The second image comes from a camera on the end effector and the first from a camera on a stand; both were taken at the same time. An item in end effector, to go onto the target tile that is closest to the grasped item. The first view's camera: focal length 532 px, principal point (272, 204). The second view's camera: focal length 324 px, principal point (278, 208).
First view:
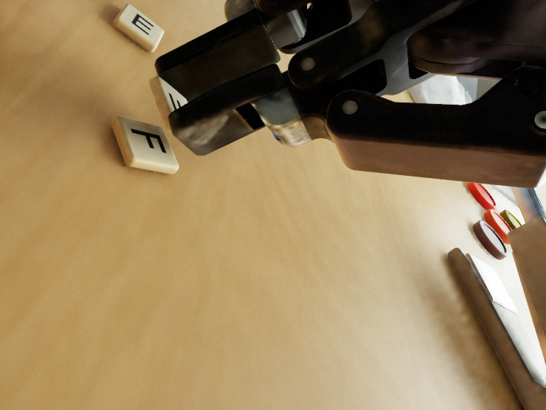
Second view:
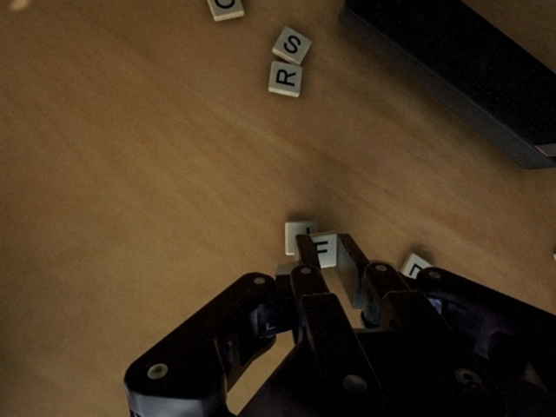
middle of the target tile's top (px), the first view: (149, 141)
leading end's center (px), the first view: (170, 113)
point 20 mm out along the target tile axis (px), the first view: (184, 97)
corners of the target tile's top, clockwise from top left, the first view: (115, 113), (163, 126), (181, 168), (132, 158)
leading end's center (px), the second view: (320, 249)
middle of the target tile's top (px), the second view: (302, 237)
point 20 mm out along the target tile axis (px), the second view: (313, 235)
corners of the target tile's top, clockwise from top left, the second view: (285, 220), (318, 220), (319, 254), (286, 255)
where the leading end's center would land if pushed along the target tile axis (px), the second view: (316, 249)
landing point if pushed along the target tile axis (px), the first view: (158, 128)
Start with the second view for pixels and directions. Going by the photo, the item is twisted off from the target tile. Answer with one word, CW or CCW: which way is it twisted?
CCW
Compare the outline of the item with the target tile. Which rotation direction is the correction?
Clockwise
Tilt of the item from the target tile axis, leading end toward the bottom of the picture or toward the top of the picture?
up
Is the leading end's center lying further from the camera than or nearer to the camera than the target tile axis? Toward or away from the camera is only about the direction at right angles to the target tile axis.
further
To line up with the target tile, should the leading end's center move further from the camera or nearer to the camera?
nearer
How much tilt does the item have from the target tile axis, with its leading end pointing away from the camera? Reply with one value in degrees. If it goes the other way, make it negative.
8.9
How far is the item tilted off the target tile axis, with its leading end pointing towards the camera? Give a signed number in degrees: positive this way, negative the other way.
-8.9
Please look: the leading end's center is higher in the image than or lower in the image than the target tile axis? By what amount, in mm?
lower, 6.9 mm
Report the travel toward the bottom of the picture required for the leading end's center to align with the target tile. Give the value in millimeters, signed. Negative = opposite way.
-6.9
